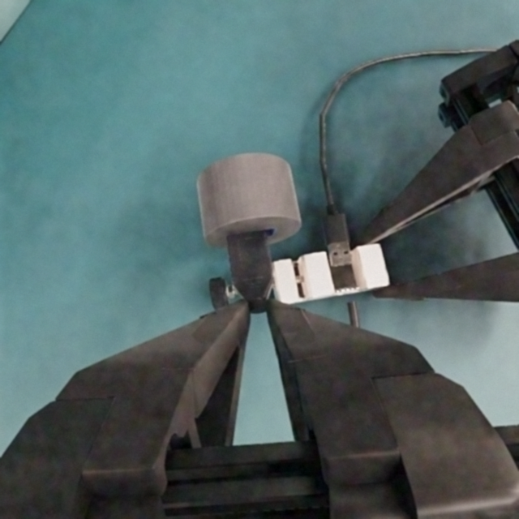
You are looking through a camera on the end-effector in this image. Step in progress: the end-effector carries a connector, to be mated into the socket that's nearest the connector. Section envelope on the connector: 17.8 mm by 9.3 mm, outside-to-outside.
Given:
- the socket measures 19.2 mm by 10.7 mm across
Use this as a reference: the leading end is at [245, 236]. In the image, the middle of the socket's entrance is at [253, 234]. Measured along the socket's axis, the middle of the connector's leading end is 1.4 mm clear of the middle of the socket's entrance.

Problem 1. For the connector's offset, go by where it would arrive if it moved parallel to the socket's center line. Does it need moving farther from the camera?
Yes.
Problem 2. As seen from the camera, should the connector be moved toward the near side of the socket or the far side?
far
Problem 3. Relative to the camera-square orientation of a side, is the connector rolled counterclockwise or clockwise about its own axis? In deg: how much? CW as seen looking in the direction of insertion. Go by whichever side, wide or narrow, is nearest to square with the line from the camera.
2° clockwise
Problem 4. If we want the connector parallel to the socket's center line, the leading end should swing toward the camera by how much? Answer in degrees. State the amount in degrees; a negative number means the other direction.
11
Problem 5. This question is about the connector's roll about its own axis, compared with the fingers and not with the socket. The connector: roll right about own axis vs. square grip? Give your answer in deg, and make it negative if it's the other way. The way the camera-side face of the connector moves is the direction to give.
4
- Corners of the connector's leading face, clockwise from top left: [225, 234], [265, 228], [264, 238], [227, 244]
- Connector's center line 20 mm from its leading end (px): [252, 278]
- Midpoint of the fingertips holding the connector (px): [257, 307]
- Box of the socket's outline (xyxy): [232, 228, 275, 241]
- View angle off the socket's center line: 73°
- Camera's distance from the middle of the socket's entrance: 15.5 cm
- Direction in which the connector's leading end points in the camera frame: [-0.16, -0.90, 0.41]
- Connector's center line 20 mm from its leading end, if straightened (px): [252, 280]
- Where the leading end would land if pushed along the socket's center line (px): [245, 233]
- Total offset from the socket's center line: 5 mm
